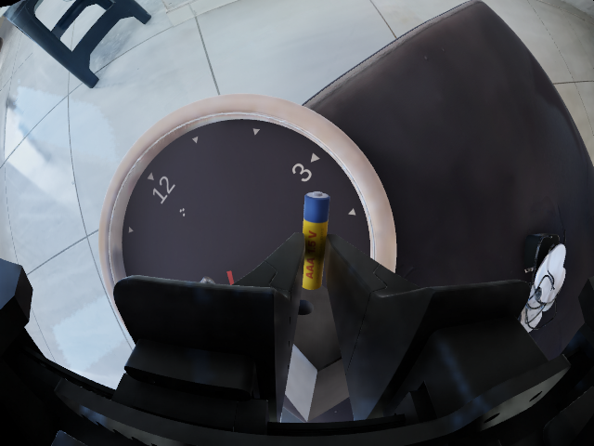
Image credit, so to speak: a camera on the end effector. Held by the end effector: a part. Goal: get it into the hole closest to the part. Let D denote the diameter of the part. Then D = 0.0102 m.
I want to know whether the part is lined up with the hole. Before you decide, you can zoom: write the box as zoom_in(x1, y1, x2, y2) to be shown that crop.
zoom_in(280, 200, 410, 330)
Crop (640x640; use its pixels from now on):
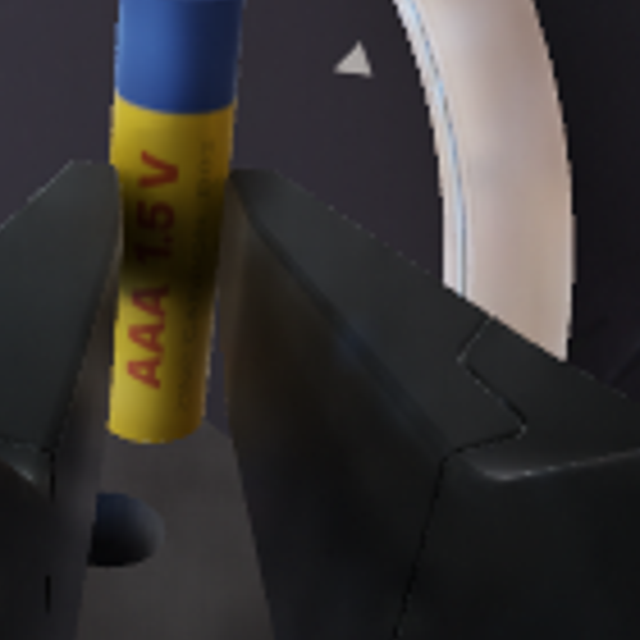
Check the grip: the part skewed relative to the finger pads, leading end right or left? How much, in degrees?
0 degrees
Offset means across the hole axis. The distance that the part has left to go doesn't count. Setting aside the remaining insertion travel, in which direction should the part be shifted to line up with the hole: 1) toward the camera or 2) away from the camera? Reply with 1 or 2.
1
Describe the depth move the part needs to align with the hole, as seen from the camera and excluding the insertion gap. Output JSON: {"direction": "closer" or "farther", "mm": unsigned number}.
{"direction": "closer", "mm": 9.3}
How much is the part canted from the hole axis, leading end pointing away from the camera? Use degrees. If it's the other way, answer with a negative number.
0
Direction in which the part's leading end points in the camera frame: [-0.04, 0.93, 0.37]
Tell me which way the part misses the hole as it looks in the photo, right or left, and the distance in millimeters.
Right, 3.2 millimeters
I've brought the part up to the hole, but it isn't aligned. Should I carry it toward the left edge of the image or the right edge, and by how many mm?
The left edge, 3.2 mm
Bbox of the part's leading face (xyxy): [95, 386, 202, 448]
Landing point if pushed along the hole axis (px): [144, 471]
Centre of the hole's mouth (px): [105, 528]
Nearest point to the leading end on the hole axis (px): [110, 471]
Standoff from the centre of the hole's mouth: 6.7 mm
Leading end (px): [149, 416]
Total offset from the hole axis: 9.9 mm
